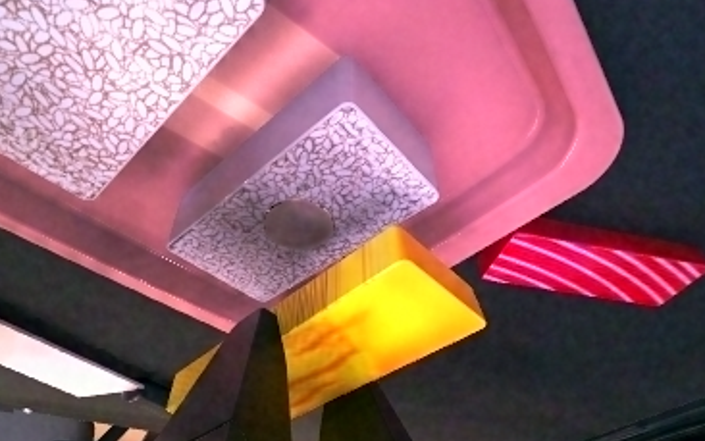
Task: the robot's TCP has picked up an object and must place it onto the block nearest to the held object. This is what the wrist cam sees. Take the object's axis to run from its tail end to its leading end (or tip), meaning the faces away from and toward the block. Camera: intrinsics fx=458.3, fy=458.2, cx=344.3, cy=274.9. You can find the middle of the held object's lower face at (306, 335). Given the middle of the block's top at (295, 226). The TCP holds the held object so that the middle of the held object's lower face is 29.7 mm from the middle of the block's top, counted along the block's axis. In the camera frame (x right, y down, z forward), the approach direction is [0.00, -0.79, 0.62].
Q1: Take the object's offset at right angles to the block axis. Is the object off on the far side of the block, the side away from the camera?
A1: Yes

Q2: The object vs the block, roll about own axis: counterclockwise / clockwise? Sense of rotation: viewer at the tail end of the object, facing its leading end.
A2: Counterclockwise

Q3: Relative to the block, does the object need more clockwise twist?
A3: Yes.

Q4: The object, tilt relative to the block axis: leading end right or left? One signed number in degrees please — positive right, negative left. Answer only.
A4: 1

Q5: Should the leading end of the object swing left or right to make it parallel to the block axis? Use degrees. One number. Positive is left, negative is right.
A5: 1

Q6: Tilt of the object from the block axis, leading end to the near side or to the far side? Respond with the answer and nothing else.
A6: Far side

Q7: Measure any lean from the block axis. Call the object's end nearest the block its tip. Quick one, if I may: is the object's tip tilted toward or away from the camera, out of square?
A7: Away

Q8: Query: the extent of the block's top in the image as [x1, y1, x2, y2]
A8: [160, 97, 447, 306]

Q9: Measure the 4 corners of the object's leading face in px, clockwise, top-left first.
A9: (173, 373), (396, 219), (474, 287), (252, 406)

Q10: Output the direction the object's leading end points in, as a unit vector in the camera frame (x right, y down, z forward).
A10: [0.00, -0.73, 0.68]

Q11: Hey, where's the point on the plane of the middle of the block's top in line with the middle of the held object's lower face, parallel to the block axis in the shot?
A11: (311, 242)

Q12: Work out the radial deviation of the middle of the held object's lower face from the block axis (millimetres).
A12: 7.3
